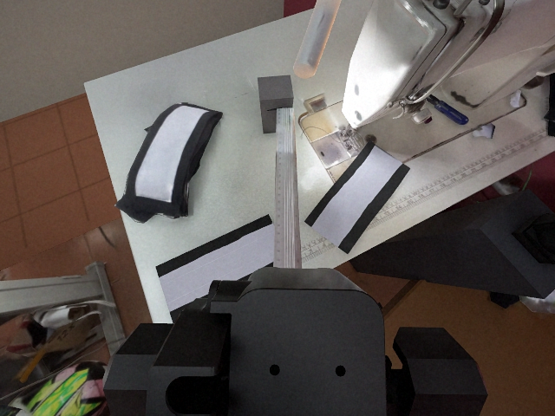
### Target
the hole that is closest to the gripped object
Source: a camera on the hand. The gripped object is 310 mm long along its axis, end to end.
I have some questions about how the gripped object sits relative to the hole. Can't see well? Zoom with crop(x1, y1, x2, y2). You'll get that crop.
crop(240, 70, 340, 170)
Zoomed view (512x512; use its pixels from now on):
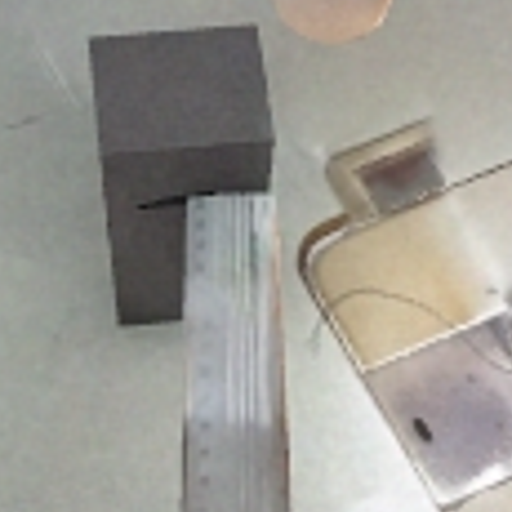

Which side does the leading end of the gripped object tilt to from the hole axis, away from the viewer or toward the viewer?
Away

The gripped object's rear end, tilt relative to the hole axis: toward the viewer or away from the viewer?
Toward

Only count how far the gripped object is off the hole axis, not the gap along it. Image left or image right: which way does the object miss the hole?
Image right

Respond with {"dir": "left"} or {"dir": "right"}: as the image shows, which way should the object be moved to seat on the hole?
{"dir": "left"}

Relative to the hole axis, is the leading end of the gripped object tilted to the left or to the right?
Right

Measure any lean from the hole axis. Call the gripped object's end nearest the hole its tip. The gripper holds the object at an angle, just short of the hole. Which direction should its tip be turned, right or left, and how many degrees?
Left, 5 degrees
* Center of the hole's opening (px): [182, 200]
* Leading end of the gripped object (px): [231, 196]
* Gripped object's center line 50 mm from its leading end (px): [232, 302]
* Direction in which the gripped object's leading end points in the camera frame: [0.01, -0.88, 0.47]
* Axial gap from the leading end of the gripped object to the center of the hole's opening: 2.5 mm
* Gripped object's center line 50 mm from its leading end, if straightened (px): [249, 327]
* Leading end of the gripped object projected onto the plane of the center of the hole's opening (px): [230, 190]
